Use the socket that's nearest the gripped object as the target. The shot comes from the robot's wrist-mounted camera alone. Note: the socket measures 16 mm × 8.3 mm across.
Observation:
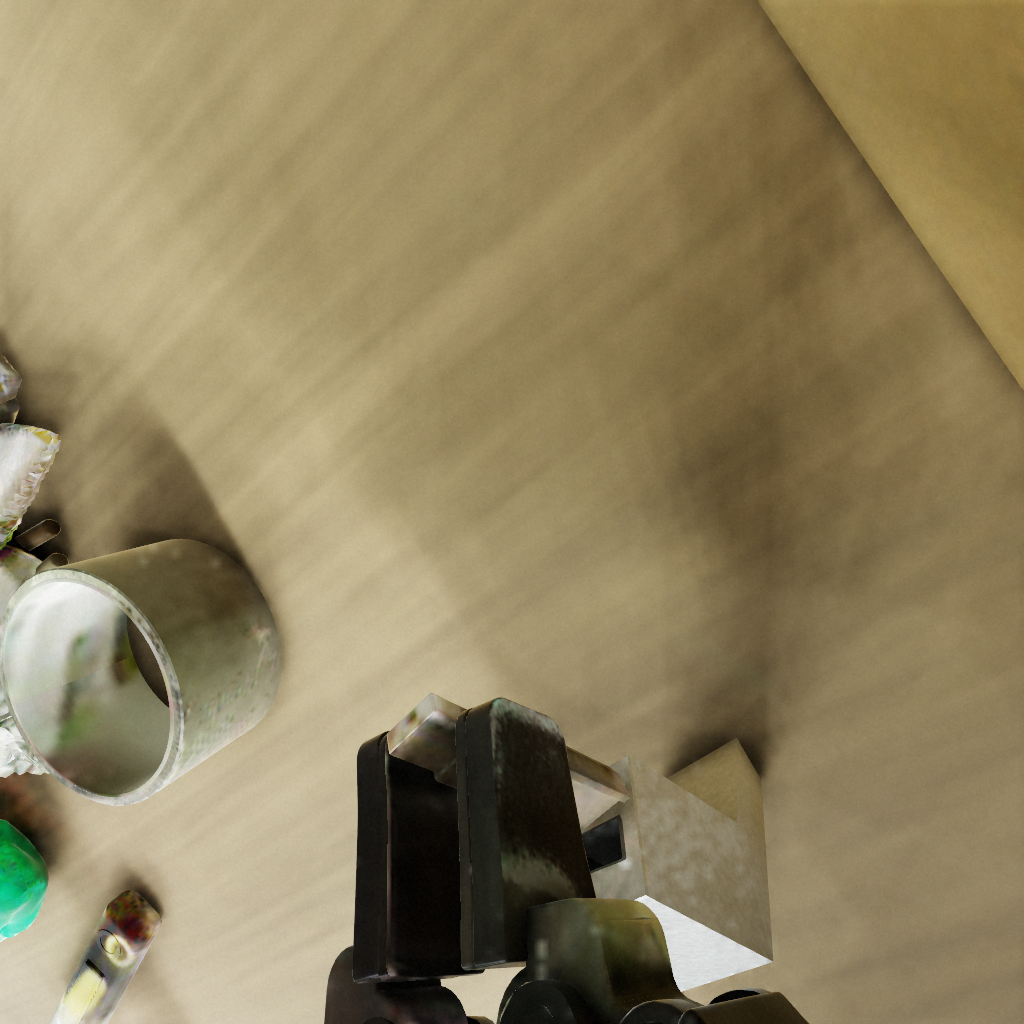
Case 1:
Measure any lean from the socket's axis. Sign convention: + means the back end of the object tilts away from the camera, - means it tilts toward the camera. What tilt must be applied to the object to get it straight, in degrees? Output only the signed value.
+11
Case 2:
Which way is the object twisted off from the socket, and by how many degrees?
Counterclockwise, 14°
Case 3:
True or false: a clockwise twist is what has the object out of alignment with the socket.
False
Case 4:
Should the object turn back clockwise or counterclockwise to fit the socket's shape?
clockwise
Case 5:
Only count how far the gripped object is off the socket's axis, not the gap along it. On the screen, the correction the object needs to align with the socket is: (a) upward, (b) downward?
(b) downward
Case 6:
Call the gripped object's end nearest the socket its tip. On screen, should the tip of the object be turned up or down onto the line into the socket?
down
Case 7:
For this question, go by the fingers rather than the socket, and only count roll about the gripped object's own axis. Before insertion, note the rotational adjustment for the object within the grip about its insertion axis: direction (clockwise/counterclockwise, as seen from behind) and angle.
Clockwise, 16°
